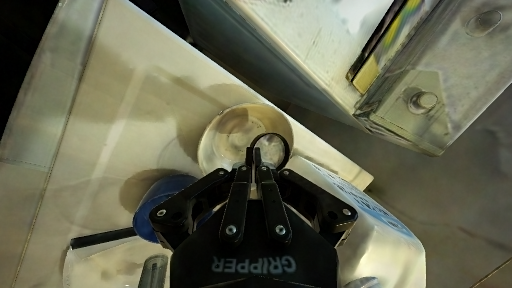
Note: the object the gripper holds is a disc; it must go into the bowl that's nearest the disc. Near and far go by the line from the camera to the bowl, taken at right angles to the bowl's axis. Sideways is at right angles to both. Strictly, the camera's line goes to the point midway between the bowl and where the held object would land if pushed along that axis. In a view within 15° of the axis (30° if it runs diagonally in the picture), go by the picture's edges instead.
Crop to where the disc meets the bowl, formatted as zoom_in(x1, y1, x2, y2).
zoom_in(140, 40, 340, 240)
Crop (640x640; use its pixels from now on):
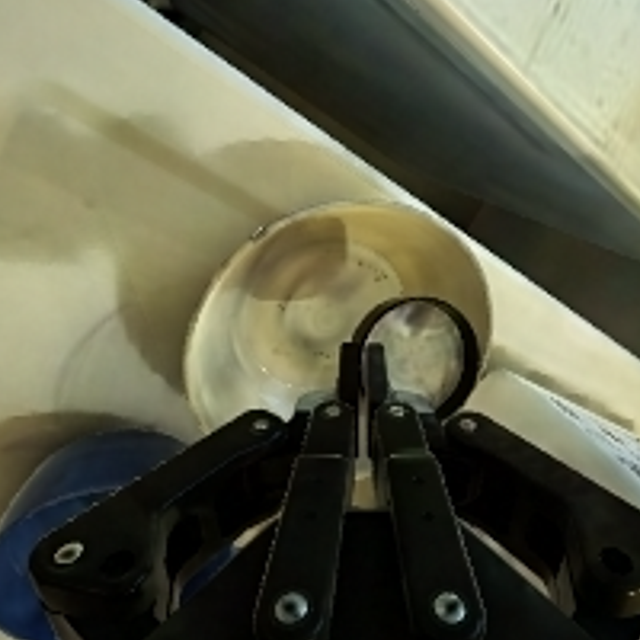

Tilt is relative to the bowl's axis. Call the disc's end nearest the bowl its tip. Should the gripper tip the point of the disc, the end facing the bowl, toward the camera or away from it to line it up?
Toward the camera

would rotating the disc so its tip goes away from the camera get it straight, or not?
no

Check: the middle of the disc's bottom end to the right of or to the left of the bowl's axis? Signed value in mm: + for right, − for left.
18.9

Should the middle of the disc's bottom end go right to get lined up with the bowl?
No

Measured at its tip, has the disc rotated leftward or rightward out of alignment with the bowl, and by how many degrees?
Leftward, 10°

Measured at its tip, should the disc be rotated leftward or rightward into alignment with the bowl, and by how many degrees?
Rightward, 10°
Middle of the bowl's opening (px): x=354, y=361
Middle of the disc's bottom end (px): x=407, y=358
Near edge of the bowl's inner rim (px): x=261, y=238
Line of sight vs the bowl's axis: 34°
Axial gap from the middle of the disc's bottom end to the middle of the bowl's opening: 25.2 mm
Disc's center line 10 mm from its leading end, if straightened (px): x=417, y=371
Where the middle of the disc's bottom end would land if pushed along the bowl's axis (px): x=385, y=330
